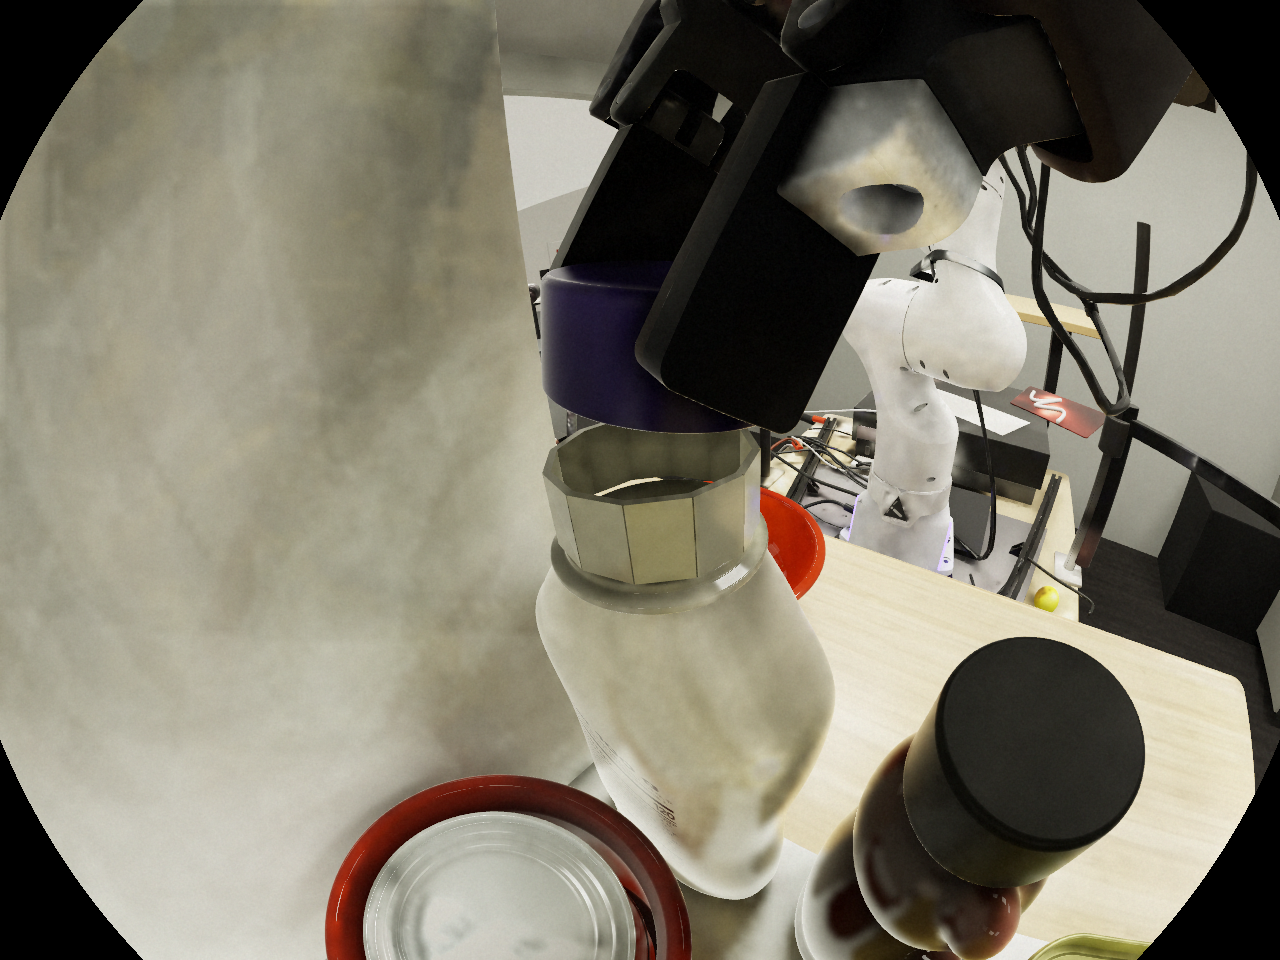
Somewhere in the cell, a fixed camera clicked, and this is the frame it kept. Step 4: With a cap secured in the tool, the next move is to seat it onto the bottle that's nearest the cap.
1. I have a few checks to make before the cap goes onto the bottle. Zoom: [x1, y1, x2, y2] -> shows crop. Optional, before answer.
[430, 210, 860, 640]
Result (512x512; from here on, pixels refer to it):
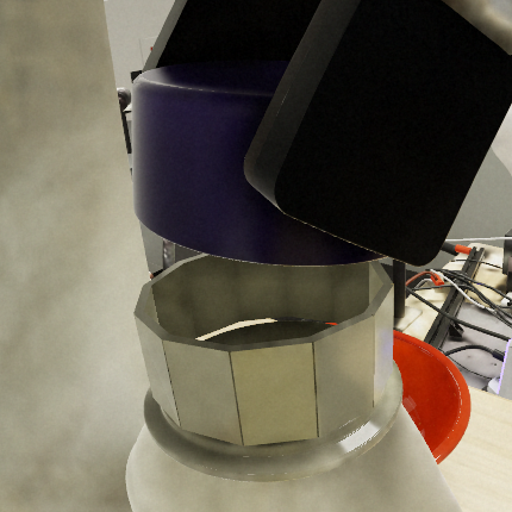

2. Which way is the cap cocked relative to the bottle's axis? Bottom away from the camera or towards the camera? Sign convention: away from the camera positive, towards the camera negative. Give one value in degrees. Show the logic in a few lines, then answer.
If it were straight, the cap would be seen about 74° from end-on
It's seen about 70° from end-on
Its top leans 74 - 70 = 4° towards the camera, so its bottom points away from the camera
So: 4

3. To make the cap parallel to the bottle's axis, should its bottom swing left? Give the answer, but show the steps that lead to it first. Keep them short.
Bottom at [285, 201]
10 mm back along its center line: [289, 131]
If it were straight, that would be at [278, 130]
The difference has a component of 10.2 px right
At about 7.57 px/mm, that's 10.2 / 7.57 = 1.3 mm
Its top leans asin(1.3 / 10) = 7° that way, so its bottom points left
So: no

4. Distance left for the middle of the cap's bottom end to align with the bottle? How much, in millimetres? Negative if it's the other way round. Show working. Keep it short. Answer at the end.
Bottom at [285, 201], bottle at [261, 283]
Gap along the axis ≈ 10.6 mm
Pushed straight on, it lands at [292, 272]
Its miss has a component of 31.3 px right
Scale that way ≈ 7.02 px/mm
Offset = 31.3 / 7.02 = 4.5 mm
So: 4.5

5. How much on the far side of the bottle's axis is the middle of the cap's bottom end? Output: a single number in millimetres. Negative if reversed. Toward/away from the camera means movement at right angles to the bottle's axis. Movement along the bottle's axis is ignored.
3.0

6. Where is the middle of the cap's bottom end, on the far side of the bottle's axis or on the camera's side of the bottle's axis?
far side
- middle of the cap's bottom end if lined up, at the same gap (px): [253, 211]
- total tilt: 9°
